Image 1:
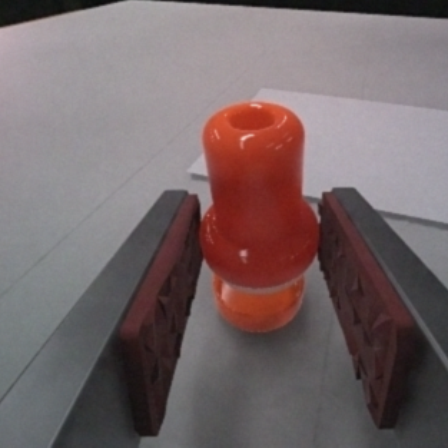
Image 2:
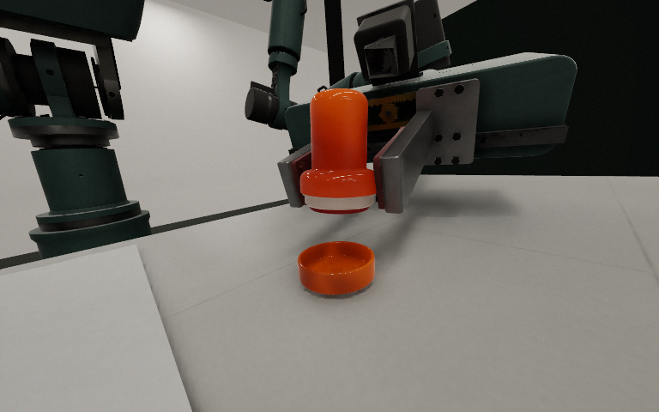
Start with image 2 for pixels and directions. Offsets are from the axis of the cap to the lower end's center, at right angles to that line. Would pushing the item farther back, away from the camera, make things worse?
Yes
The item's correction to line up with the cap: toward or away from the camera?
Toward
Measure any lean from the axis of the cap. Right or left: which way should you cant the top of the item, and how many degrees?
Left, 3 degrees
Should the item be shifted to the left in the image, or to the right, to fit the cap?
It should be shifted to the left.
